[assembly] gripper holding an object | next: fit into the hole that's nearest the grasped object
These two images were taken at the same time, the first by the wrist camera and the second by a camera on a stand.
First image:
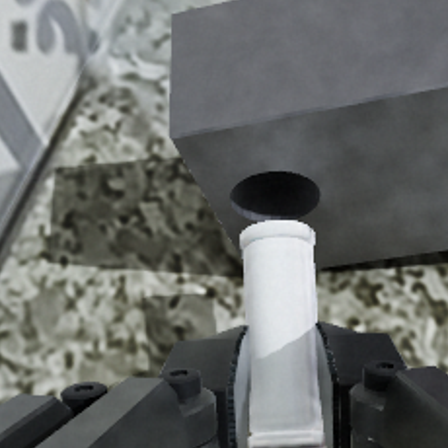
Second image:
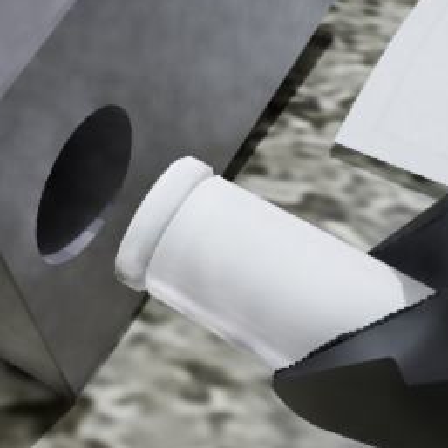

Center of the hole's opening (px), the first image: [275, 198]
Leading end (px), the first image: [276, 233]
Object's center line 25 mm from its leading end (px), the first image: [282, 331]
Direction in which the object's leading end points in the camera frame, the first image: [-0.05, -0.97, 0.23]
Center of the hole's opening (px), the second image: [86, 185]
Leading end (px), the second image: [151, 216]
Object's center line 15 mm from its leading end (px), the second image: [259, 278]
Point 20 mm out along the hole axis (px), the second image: [225, 246]
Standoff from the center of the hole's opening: 9.8 mm
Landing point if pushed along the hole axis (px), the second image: [86, 187]
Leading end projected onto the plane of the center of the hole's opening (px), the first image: [275, 199]
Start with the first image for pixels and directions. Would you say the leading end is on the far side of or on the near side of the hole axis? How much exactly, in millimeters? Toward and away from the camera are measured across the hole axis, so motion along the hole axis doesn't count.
0.4 mm to the far side
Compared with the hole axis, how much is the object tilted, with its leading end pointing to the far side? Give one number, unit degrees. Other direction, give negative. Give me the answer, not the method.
-10
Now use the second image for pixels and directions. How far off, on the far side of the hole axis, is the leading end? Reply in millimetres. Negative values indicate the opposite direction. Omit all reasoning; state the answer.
0.3
